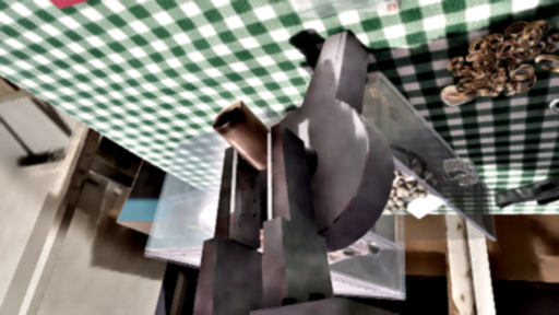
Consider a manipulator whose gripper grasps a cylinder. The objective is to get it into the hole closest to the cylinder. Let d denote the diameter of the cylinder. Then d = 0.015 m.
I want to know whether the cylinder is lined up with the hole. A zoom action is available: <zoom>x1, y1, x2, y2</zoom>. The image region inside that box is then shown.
<zoom>180, 70, 340, 230</zoom>
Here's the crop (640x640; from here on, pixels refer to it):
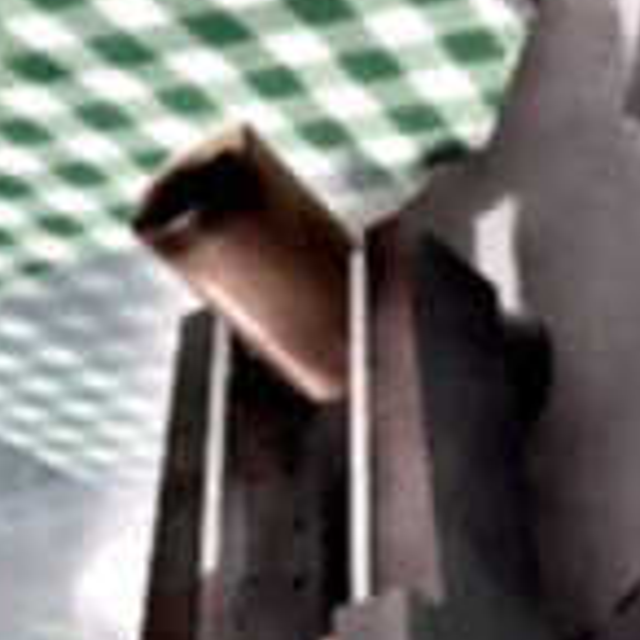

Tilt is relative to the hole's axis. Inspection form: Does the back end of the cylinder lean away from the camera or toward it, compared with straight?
The back end leans 7° away from the camera.

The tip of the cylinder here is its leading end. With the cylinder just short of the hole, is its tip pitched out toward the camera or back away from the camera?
Out toward the camera

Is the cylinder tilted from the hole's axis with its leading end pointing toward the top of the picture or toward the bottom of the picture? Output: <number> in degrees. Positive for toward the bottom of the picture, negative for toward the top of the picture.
+14

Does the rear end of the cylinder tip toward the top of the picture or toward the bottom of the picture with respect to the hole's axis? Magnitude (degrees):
Up, 14°

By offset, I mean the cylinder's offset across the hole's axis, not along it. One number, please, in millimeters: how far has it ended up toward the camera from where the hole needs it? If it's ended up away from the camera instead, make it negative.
-6 mm

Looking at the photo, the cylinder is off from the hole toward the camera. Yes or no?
No
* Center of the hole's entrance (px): [483, 384]
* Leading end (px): [357, 347]
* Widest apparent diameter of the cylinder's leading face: 147 px
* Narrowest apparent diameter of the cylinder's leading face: 72 px
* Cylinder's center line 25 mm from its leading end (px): [192, 181]
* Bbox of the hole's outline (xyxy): [418, 305, 553, 468]
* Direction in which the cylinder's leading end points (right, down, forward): [0.60, 0.62, 0.51]
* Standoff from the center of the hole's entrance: 1.2 cm
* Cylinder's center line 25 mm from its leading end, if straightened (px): [166, 242]
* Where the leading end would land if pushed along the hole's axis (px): [435, 390]
